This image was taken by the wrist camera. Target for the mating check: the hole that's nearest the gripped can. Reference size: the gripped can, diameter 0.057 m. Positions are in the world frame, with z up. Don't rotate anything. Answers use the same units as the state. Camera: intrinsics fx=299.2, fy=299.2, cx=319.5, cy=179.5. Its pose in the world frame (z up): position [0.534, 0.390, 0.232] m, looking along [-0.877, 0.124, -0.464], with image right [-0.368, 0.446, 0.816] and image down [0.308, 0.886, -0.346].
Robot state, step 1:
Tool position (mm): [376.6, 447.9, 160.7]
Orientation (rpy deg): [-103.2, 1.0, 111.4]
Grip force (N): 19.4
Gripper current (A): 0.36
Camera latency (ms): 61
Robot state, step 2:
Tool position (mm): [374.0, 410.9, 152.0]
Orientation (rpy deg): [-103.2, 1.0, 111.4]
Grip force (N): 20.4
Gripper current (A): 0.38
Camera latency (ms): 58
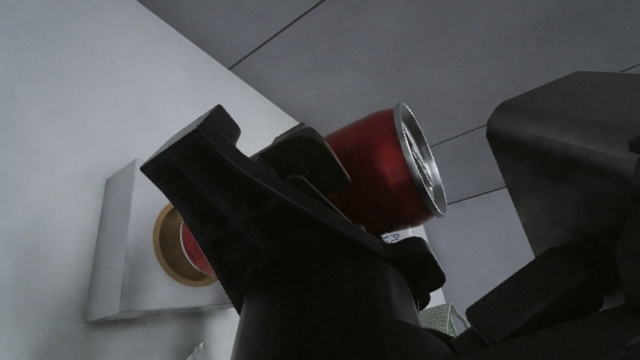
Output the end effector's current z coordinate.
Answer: 152.0 mm

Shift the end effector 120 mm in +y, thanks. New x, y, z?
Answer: [374.0, 530.9, 152.0]
